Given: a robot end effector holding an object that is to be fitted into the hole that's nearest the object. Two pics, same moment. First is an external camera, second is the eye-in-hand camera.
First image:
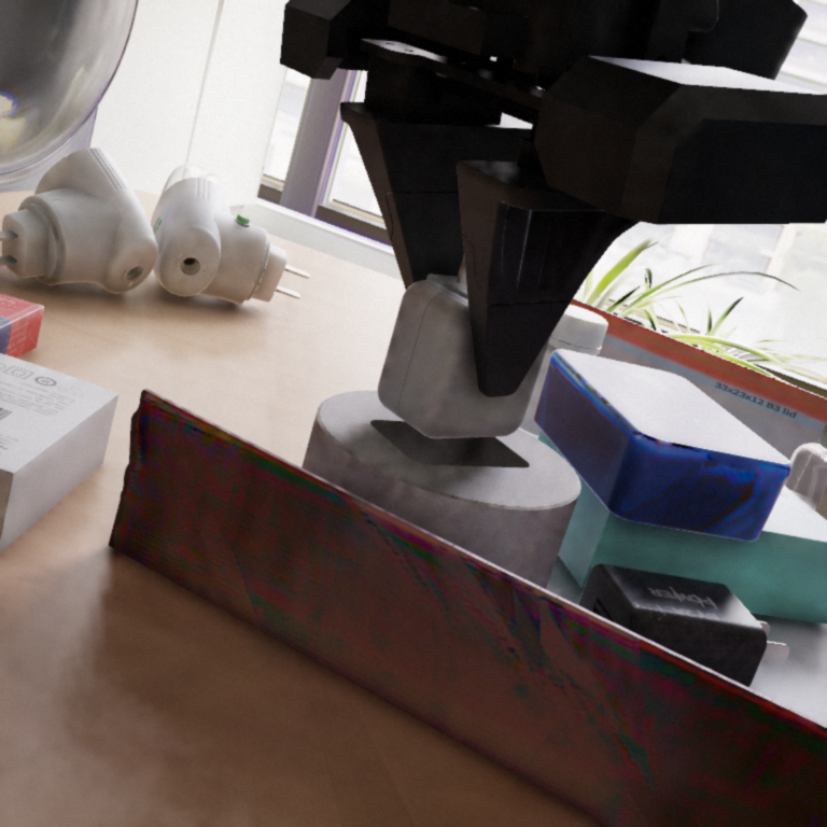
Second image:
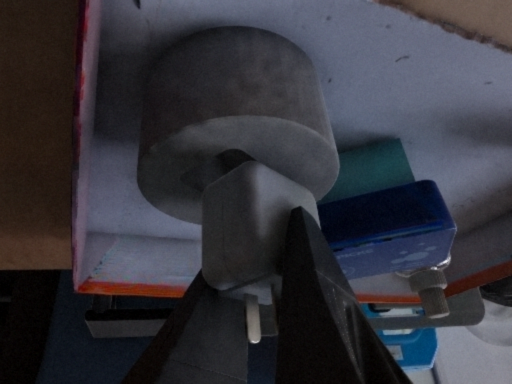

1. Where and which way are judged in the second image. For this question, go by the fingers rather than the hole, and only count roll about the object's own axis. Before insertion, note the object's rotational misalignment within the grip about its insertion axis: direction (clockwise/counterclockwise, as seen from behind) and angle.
Counterclockwise, 8°
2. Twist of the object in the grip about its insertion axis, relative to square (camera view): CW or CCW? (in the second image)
CCW
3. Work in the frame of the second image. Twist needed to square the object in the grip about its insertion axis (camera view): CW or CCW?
CW
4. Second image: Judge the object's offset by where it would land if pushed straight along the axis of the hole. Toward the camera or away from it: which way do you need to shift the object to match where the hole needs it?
Away
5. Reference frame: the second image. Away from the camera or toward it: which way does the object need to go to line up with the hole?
away
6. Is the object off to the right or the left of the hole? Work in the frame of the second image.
It's off to the right.
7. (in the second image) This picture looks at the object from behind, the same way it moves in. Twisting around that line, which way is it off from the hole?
Counterclockwise.
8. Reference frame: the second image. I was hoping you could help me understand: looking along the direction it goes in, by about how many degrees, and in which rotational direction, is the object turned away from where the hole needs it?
7° counterclockwise
